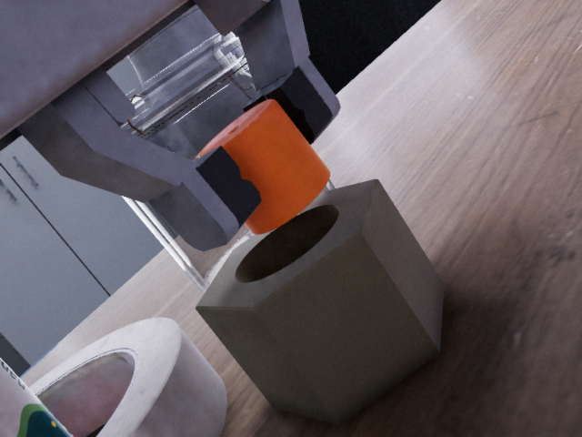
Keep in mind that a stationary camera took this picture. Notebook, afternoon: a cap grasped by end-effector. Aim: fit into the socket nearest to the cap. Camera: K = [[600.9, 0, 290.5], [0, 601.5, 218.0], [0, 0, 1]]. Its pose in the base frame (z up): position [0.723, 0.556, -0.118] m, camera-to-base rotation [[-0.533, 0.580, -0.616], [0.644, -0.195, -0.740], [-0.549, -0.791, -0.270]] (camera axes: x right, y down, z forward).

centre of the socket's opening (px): (286, 242)
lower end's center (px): (290, 201)
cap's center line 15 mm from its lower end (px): (255, 157)
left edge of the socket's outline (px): (235, 277)
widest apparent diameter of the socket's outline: 125 px
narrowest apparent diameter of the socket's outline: 37 px
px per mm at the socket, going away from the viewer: 1.1
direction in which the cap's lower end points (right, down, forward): [0.60, 0.74, 0.30]
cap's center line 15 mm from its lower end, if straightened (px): (258, 155)
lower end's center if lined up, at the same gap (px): (271, 221)
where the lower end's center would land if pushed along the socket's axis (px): (303, 221)
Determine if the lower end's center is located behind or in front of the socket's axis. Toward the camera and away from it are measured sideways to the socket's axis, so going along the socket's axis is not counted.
behind
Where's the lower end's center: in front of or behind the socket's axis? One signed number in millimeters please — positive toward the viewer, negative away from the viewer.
-6.4
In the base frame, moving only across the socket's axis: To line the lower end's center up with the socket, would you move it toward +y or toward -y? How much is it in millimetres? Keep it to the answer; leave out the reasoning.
0.5 mm +y
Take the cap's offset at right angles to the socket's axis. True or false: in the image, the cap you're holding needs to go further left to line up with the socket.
True
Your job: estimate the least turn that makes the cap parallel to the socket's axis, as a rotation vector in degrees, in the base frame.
[-1, -4, 0]
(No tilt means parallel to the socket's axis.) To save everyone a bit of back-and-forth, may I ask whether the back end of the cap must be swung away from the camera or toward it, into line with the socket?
Away
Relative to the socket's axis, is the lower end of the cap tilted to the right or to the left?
right
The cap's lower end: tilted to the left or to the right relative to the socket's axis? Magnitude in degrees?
4° right
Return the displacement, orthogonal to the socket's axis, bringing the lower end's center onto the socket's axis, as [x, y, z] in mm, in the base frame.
[9.5, 0.5, 0.0]
